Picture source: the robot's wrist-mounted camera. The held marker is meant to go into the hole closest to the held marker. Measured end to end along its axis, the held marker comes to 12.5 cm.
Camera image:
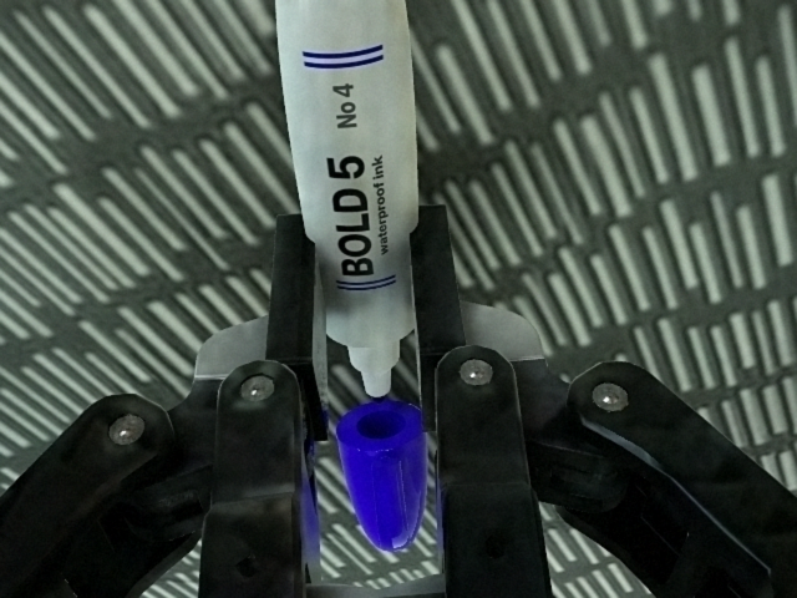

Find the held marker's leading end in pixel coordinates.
x=379, y=403
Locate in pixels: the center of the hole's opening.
x=381, y=425
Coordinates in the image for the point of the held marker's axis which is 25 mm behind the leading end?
x=374, y=351
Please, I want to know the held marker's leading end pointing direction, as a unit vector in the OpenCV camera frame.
[0.03, 0.57, 0.82]
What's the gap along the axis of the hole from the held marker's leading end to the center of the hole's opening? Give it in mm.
3.9 mm
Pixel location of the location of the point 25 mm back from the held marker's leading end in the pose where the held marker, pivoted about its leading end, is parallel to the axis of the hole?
x=371, y=331
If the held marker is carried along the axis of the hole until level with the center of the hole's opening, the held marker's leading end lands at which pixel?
x=380, y=413
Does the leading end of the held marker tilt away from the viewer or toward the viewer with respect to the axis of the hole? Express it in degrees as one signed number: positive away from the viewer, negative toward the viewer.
13
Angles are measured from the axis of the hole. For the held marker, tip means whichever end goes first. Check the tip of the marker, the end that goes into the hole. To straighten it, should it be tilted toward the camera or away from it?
Toward the camera
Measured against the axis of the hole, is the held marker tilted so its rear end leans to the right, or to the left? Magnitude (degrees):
0°
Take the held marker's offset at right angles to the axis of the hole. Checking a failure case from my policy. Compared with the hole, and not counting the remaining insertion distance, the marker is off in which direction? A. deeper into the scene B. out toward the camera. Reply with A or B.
A
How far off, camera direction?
3.7 mm too far from the camera.
